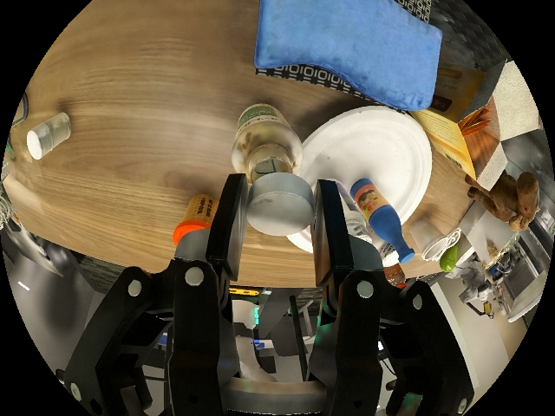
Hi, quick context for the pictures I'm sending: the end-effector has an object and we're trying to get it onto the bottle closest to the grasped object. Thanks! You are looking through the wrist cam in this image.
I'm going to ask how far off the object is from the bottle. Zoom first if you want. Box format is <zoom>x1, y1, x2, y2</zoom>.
<zoom>210, 130, 330, 250</zoom>
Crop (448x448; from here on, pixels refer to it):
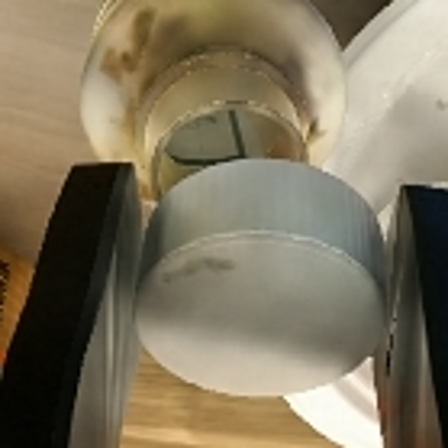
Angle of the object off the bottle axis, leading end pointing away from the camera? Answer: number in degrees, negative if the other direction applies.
-6
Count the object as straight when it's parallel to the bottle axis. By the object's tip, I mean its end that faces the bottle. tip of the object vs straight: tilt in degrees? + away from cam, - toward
-6°
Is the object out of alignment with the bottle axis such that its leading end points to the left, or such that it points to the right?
right
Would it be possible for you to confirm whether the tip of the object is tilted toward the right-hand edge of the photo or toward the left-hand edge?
It is tilted toward the right-hand edge.
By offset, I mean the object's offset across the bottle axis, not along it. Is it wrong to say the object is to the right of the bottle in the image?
No
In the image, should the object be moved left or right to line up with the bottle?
Left
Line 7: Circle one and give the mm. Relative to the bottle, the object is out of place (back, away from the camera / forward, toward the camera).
Back, away from the camera, 1 mm
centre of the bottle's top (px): (230, 174)
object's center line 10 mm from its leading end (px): (260, 320)
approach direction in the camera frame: [-0.13, -0.64, 0.75]
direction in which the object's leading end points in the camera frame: [0.05, -0.75, 0.66]
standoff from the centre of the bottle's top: 16 mm
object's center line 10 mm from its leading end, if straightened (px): (277, 310)
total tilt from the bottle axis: 13 deg
